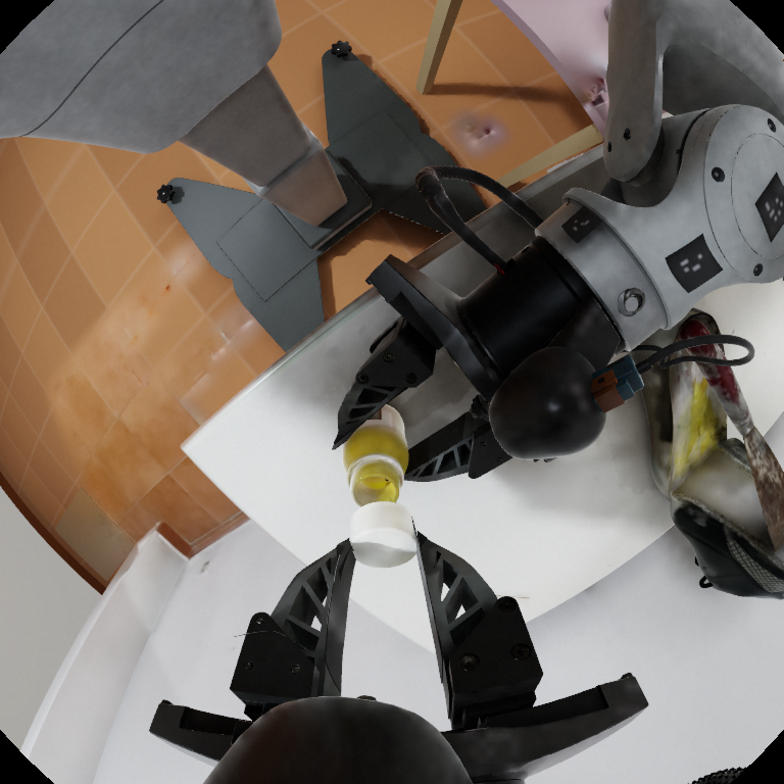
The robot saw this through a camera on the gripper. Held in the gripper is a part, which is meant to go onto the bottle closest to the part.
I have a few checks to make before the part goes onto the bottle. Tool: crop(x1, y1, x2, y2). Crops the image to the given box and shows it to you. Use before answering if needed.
crop(300, 460, 440, 600)
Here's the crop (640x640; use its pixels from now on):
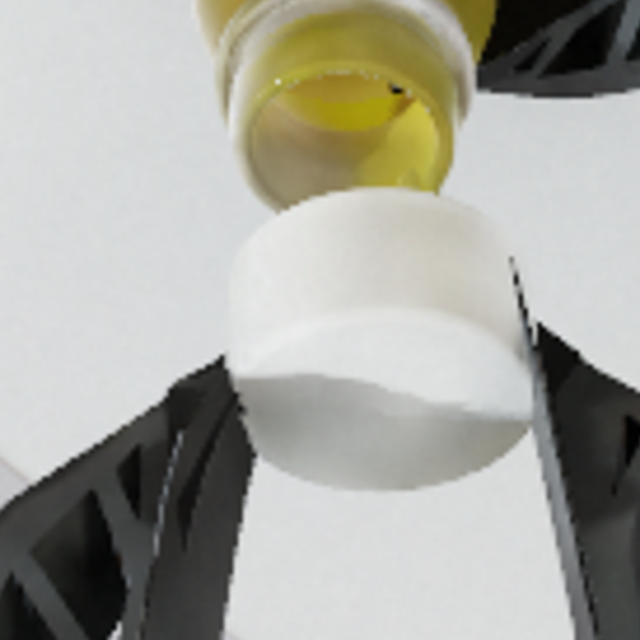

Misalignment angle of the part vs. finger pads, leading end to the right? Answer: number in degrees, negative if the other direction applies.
0

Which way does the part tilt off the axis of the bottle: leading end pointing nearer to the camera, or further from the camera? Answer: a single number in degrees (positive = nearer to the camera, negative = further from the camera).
8

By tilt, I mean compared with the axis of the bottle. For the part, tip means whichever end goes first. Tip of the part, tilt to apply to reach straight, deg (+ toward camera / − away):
-8°

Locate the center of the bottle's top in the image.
(350, 158)

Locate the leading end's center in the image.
(379, 287)

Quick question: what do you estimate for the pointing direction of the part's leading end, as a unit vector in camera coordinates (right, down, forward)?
[-0.04, -0.48, 0.88]

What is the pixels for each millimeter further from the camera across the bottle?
6.8

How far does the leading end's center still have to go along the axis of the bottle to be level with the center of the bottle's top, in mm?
23 mm

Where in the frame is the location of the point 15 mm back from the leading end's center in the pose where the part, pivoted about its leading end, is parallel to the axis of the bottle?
(382, 387)

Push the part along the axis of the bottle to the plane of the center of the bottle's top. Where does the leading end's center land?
(376, 158)
